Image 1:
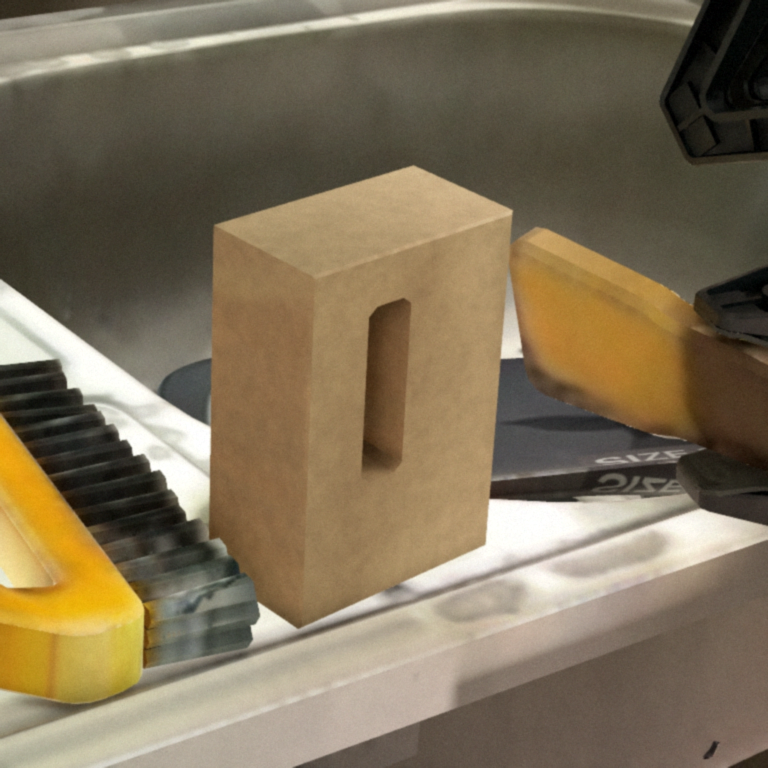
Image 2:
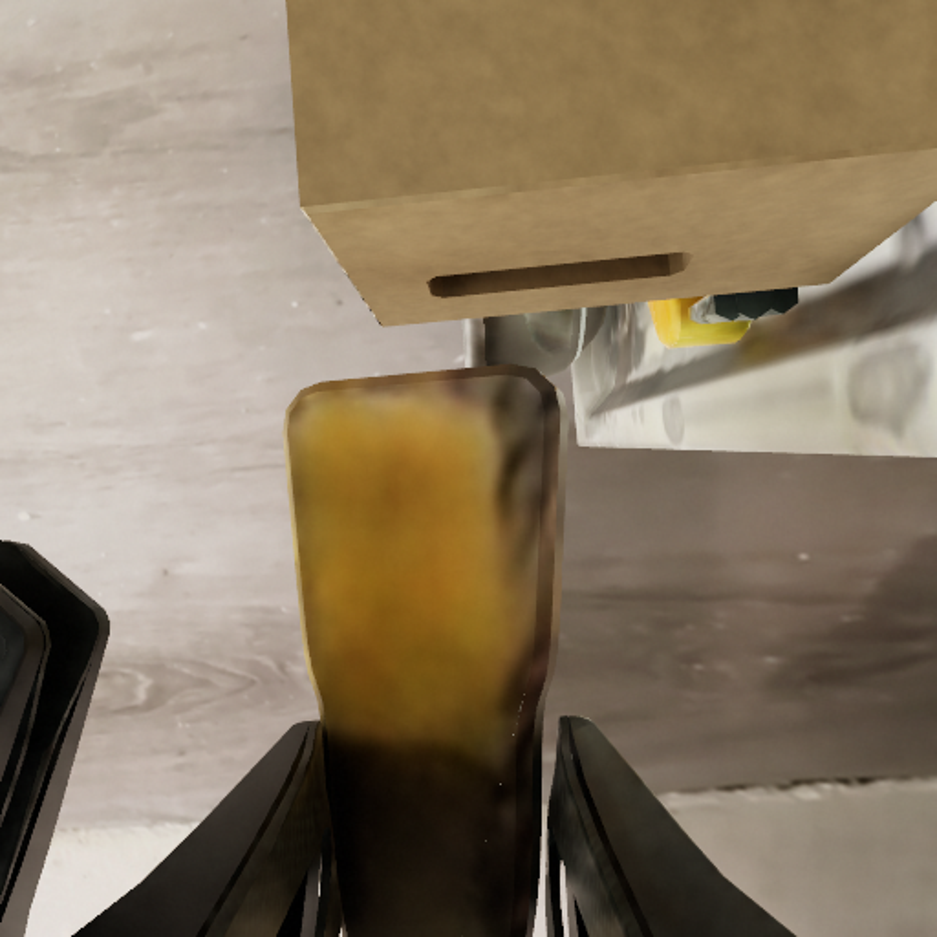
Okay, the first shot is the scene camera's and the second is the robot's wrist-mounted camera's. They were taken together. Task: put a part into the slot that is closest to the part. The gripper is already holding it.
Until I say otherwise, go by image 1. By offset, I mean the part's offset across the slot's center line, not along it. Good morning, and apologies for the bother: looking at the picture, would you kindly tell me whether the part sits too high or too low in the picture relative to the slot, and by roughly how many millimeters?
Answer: Too high, by 26.8 mm
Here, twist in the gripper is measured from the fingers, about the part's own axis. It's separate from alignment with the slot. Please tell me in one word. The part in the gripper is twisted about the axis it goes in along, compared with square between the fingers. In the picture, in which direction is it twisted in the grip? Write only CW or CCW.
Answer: CCW
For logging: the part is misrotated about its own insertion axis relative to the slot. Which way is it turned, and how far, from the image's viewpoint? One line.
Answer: counterclockwise 14 degrees
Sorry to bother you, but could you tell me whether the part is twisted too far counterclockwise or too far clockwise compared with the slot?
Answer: Counterclockwise
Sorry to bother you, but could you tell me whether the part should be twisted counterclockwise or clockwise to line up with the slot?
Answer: Clockwise
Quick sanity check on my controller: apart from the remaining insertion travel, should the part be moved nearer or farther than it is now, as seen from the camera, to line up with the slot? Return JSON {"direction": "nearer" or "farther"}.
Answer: {"direction": "nearer"}
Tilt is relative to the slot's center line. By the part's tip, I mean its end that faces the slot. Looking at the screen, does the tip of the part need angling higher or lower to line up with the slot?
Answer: Higher
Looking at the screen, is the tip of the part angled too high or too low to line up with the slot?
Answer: Too low
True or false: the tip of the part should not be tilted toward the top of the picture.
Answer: False
